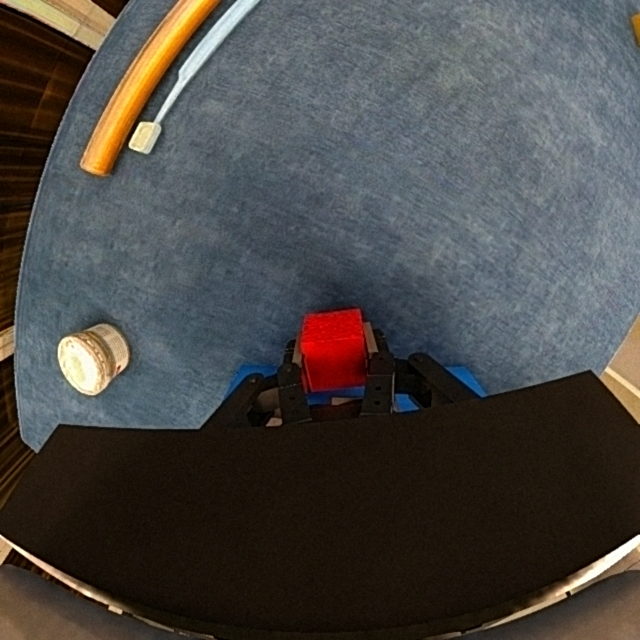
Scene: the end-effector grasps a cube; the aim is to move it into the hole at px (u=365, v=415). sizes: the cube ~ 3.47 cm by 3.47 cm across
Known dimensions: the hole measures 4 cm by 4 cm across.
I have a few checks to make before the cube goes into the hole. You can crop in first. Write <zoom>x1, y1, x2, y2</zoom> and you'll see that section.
<zoom>250, 260, 460, 470</zoom>
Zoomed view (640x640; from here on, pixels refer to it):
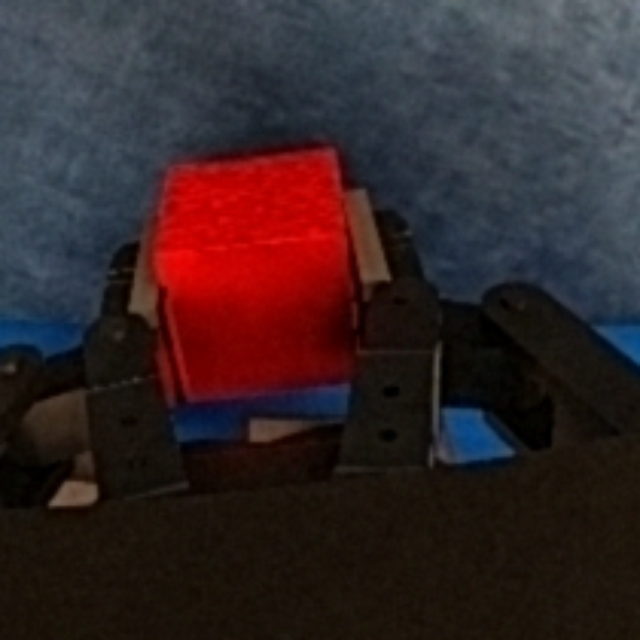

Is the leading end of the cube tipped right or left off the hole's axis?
Right

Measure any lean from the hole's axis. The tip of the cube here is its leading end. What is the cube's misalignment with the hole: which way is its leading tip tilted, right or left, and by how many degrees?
Right, 8 degrees

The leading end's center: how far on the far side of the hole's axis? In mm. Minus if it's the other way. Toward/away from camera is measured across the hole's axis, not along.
23.2

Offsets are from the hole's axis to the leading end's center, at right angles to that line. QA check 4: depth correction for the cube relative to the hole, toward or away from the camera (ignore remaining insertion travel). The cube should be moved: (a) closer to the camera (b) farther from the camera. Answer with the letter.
a

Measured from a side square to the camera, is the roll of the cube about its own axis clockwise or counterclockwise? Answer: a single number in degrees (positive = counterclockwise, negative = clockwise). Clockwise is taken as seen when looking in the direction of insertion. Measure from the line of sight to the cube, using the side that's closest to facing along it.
-5

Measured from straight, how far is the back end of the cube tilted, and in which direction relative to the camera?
9°, toward the camera

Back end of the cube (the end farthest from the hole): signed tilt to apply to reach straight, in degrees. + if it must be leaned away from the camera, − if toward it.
9°

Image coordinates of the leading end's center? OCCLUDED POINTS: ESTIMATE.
(272, 341)

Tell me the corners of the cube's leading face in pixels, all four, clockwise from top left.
(196, 303), (348, 286), (361, 384), (186, 402)

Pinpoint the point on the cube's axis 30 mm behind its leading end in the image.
(253, 219)

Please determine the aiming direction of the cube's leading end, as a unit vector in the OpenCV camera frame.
[0.16, 0.88, 0.45]

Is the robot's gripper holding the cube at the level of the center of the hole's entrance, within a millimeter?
No

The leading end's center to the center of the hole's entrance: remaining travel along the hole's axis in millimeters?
16.7 mm

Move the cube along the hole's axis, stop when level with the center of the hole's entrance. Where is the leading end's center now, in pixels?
(269, 407)
